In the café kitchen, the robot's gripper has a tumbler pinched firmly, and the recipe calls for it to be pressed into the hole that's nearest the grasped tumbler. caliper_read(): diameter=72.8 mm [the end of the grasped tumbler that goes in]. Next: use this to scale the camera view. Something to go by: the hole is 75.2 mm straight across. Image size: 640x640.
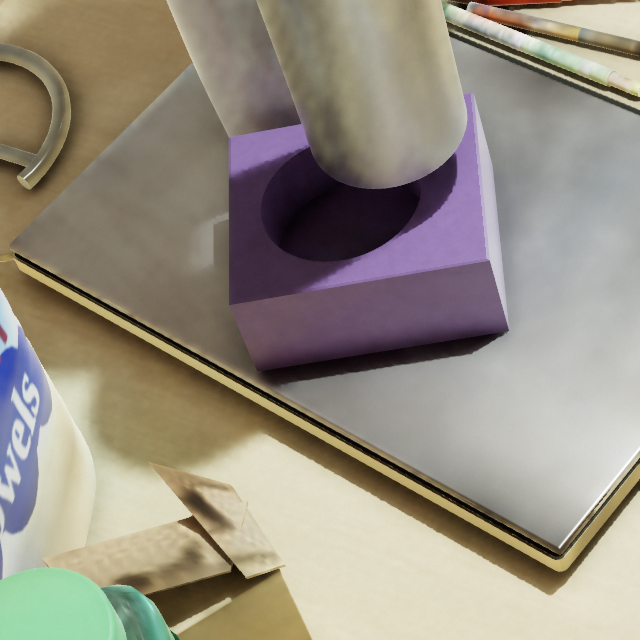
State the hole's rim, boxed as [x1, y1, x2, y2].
[260, 136, 421, 261]

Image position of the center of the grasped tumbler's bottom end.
(389, 130)

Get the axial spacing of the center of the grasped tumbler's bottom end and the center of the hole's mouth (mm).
25.0 mm

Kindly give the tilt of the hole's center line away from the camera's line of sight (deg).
43°

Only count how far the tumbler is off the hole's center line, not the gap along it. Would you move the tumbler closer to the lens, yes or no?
Yes

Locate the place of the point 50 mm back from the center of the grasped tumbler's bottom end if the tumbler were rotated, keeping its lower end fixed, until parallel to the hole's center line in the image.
(365, 53)

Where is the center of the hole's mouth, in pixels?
(340, 197)

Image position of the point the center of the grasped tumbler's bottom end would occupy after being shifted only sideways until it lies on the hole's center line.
(328, 161)

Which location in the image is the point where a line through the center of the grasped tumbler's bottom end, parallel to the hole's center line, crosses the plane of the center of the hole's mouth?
(400, 167)

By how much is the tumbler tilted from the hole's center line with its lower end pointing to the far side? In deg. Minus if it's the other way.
0

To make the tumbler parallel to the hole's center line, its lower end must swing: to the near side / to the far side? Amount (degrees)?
0°

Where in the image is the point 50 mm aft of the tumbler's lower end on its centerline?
(366, 52)

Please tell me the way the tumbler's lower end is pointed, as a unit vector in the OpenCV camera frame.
[0.22, 0.61, 0.76]

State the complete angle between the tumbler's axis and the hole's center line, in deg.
0°
